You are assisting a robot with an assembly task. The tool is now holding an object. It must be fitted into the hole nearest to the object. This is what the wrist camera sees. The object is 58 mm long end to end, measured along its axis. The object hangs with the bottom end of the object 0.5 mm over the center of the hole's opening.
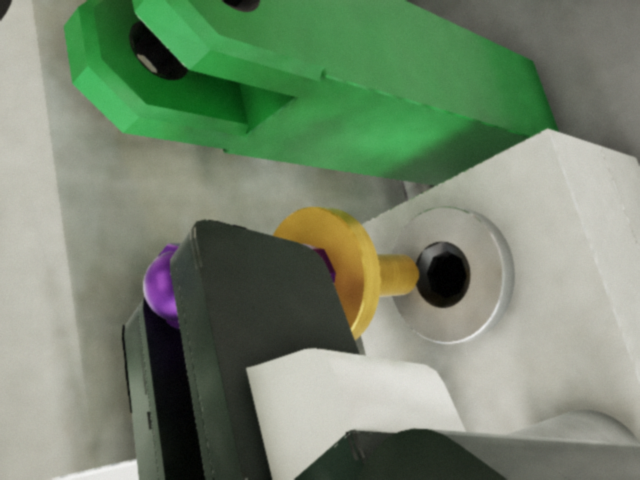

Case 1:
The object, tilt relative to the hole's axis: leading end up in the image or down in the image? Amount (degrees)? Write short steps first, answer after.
Leading end at [409, 273]
50 mm back along its center line: [201, 284]
If it were straight, that would be at [198, 275]
The difference has a component of 8.9 px down in the image
At about 7.04 px/mm, that's 8.9 / 7.04 = 1.3 mm
Its tail end leans asin(1.3 / 50) = 1° that way, so its leading end points up in the image
So: 1 degree up
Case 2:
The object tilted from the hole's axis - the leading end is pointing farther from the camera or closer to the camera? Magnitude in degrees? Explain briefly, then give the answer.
If it were straight, the object would be seen about 37° from end-on
It's seen about 36° from end-on
Its tail end leans 37 - 36 = 1° closer to the camera, so its leading end points farther from the camera
So: 1 degree farther
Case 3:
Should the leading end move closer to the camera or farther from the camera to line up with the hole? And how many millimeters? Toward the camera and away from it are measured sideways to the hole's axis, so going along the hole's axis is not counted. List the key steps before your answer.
Leading end at [409, 273], hole at [441, 274]
Gap along the axis ≈ 0.5 mm
Pushed straight in, it lands at [411, 273]
Its miss has a component of 30.5 px farther from the camera
Scale that way ≈ 4.27 px/mm
Offset = 30.5 / 4.27 = 7.1 mm
So: 7.1 mm closer
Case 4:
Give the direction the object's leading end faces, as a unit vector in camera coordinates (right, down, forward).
[0.69, 0.01, 0.72]
